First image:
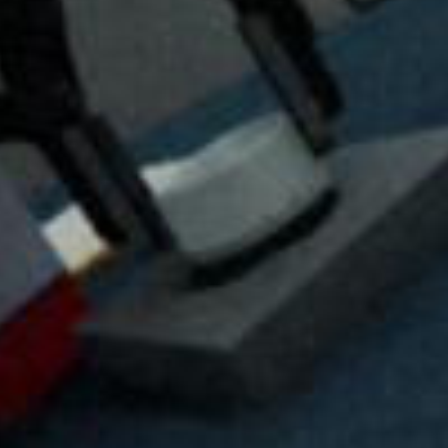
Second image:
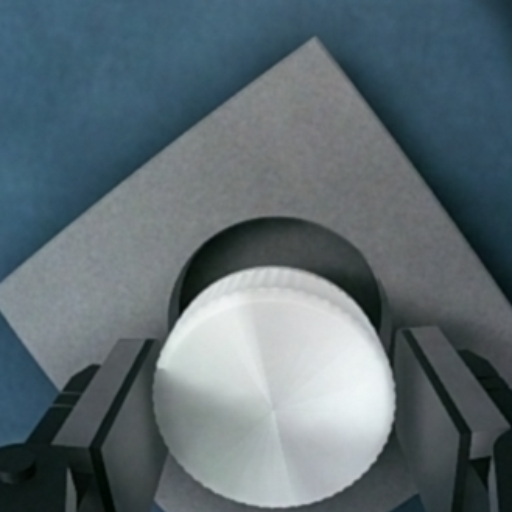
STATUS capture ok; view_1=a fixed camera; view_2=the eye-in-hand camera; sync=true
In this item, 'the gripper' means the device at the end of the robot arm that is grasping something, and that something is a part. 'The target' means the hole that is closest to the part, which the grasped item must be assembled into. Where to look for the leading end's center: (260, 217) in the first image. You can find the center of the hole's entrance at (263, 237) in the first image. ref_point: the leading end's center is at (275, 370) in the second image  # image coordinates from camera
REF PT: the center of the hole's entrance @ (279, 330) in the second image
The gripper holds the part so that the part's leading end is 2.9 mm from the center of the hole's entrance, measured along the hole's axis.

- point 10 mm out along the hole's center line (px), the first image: (241, 203)
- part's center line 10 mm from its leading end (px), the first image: (239, 184)
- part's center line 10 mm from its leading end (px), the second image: (275, 389)
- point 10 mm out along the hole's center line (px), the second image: (278, 345)
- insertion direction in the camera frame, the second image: [-0.03, 0.00, 1.00]
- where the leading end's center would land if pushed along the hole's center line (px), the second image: (275, 365)
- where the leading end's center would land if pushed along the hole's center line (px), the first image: (266, 226)

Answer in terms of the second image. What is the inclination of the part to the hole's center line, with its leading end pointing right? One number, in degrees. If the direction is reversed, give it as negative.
-0.8

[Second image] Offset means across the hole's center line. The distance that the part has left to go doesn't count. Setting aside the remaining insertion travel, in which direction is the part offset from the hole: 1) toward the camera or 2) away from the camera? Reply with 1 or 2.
2

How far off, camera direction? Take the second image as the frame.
7.3 mm too far from the camera.
